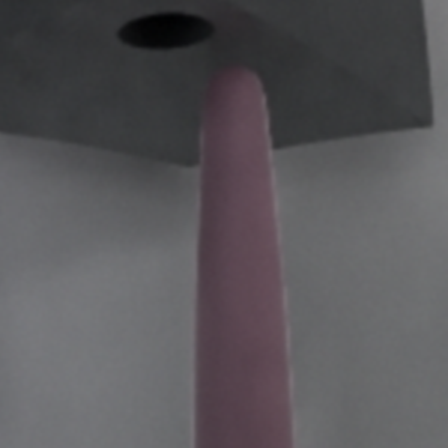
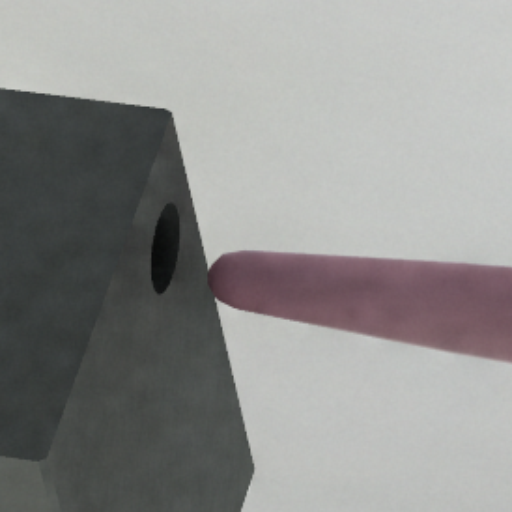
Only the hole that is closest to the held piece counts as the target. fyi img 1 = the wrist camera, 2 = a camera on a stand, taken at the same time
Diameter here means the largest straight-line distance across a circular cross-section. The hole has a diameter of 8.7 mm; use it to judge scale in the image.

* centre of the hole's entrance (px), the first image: x=166, y=32
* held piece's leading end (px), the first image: x=233, y=69
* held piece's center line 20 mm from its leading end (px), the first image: x=239, y=264
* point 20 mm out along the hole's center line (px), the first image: x=175, y=232
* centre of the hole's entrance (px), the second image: x=165, y=248
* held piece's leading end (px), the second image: x=211, y=275
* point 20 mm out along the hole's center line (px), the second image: x=369, y=275
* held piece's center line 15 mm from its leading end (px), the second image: x=361, y=295
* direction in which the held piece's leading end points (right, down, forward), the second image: [-0.94, -0.12, 0.33]
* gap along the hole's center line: 2.9 mm
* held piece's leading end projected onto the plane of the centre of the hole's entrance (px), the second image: x=183, y=271
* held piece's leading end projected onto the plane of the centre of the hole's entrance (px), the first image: x=231, y=44
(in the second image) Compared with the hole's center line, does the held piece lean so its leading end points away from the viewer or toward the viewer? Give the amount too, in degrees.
1° away
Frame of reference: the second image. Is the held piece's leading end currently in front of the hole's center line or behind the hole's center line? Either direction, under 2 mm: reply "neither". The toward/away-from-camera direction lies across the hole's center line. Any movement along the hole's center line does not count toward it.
behind
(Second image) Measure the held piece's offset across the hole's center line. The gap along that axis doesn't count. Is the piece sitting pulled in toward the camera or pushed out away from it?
Pushed out away from the camera, 6.8 mm.
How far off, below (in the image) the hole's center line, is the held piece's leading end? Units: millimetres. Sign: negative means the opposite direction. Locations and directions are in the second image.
+2.0
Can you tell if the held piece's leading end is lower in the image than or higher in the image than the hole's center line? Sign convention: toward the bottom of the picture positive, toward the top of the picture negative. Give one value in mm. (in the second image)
+2.0
